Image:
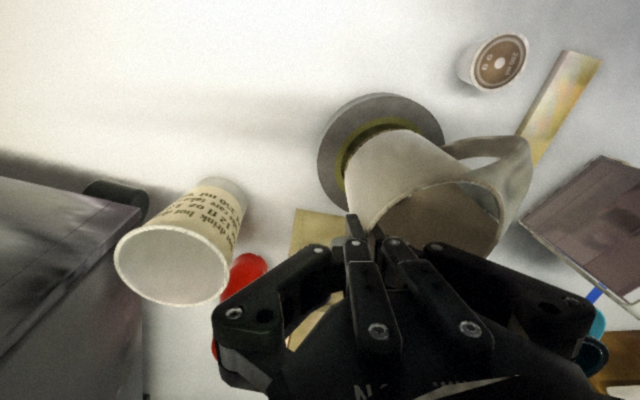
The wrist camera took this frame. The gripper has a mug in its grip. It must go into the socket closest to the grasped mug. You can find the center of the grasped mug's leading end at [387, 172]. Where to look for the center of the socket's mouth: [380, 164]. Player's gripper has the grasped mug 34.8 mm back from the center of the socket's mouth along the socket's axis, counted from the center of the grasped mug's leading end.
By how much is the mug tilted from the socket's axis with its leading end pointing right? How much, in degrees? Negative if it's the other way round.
-0.5
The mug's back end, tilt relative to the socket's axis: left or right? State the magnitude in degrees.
right, 0.5 degrees
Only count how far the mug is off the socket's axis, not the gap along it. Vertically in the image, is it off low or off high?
High
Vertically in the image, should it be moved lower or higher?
Lower
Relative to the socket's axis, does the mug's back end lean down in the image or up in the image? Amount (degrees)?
down, 1.4 degrees
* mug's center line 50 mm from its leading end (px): [404, 199]
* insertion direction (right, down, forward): [-0.03, -0.49, 0.87]
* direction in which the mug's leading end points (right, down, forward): [-0.04, -0.51, 0.86]
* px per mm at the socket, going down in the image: 0.9
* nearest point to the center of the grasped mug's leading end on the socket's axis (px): [389, 177]
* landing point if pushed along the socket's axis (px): [378, 159]
